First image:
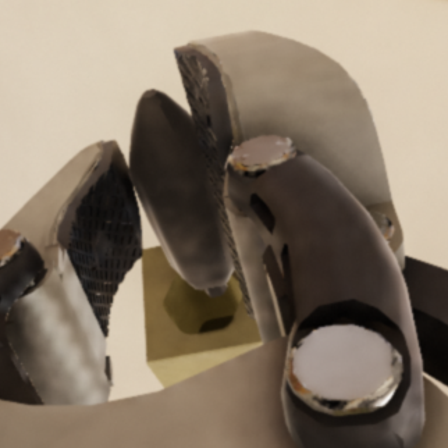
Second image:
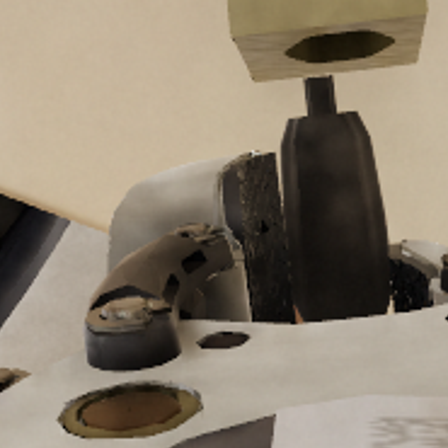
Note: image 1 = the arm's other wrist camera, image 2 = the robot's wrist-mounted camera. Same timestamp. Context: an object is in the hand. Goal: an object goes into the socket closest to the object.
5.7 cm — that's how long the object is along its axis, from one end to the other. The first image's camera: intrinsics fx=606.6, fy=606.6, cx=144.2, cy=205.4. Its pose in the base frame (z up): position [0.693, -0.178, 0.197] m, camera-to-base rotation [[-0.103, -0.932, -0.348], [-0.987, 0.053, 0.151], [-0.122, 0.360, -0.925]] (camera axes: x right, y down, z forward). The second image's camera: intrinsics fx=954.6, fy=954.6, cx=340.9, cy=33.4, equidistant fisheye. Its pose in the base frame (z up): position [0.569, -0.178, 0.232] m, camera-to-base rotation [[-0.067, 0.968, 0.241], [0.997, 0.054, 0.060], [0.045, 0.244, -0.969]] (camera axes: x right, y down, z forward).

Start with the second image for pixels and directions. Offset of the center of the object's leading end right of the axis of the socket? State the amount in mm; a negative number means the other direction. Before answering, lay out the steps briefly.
Leading end at (318, 77), socket at (339, 47)
Gap along the axis ≈ 5.6 mm
Pushed straight in, it lands at (314, 48)
Its miss has a component of 24.9 px left
Scale that way ≈ 5.32 px/mm
Offset = 24.9 / 5.32 = 4.7 mm
=> -4.7

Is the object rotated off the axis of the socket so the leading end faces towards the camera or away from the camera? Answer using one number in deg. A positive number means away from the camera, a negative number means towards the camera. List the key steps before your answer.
If it were straight, the object would be seen about 76° from end-on
It's seen about 88° from end-on
Its back end leans 88 - 76 = 12° away from the camera, so its leading end points towards the camera
=> -12

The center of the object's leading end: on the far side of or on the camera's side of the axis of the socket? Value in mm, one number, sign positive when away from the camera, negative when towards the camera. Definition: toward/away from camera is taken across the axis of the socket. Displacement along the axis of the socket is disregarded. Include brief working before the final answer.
The second image: leading end at (318, 77), socket at (339, 47)
The first image: leading end at (216, 289), socket at (202, 297)
Let g be the gap along the axis, d the offset away from the second image's camera, and s the offset to the right in the second image
s ≈ -4.7 mm
In the second image it looks 4.9 mm out along the axis: 0.96 g + 0.27 d = 4.9
In the first image it looks 0.5 mm out along the axis: 0.52 g + 0.82 d + 0.24 s = 0.5
Solving: g = 5.5 mm, d = -1.5 mm
=> -1.5
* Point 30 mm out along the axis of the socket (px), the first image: (171, 232)
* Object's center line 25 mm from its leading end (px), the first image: (191, 215)
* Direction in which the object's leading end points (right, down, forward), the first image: [0.30, 0.74, 0.60]
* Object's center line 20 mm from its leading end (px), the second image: (330, 184)
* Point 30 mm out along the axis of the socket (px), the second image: (358, 205)
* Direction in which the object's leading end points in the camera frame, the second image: [-0.11, -0.99, 0.08]
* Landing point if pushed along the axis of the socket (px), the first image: (220, 299)
